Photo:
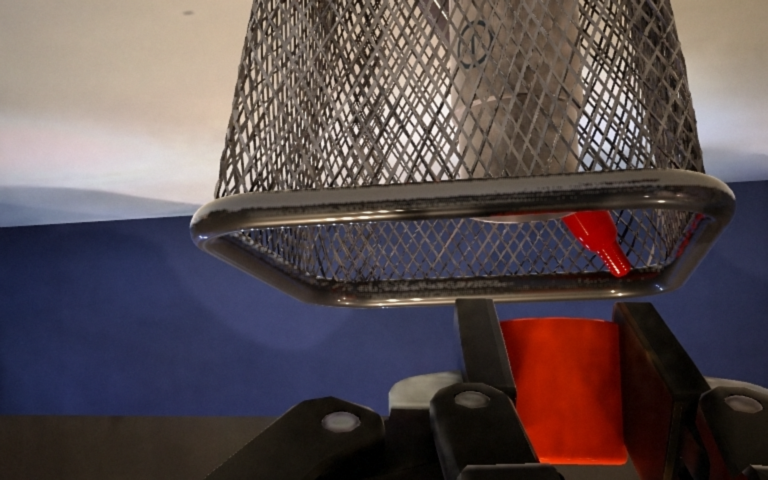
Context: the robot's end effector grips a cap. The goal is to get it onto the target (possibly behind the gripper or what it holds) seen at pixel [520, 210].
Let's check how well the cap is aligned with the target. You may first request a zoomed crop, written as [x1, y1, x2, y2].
[350, 70, 760, 480]
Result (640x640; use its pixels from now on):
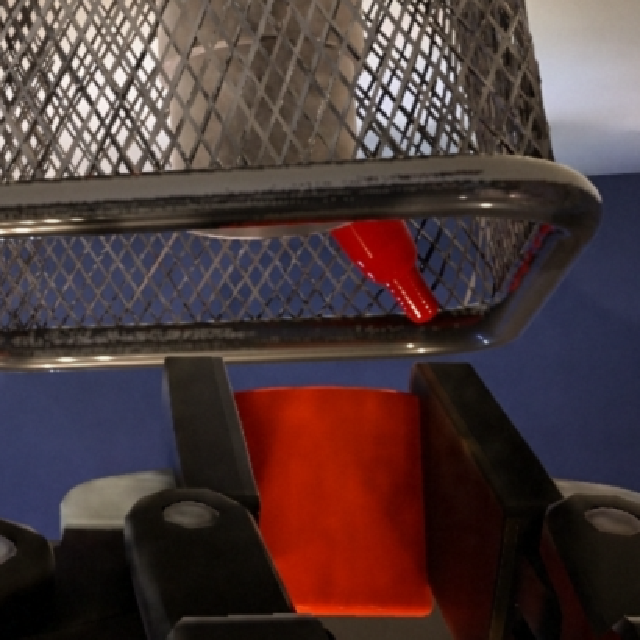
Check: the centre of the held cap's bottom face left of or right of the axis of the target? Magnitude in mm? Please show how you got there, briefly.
Leading end at [310, 403], target at [266, 218]
Gap along the axis ≈ 23.5 mm
Pushed straight on, it lands at [301, 218]
Its miss has a component of 35.7 px right
Scale that way ≈ 7.99 px/mm
Offset = 35.7 / 7.99 = 4.5 mm
=> 4.5 mm right
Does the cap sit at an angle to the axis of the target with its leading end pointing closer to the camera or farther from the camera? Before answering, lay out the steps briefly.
If it were straight, the cap would be seen about 84° from end-on
It's seen about 82° from end-on
Its back end leans 84 - 82 = 2° closer to the camera, so its leading end points farther from the camera
=> Farther
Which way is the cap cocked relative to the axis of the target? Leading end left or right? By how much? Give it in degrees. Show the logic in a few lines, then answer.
Leading end at [310, 403]
20 mm back along its center line: [315, 569]
If it were straight, that would be at [317, 569]
The difference has a component of 1.8 px left
At about 8.48 px/mm, that's 1.8 / 8.48 = 0.2 mm
Its back end leans asin(0.2 / 20) = 1° that way, so its leading end points right
=> 1 degree right
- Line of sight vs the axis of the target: 76 degrees
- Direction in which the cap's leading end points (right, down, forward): [0.01, -0.97, 0.24]
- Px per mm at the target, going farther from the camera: 1.9
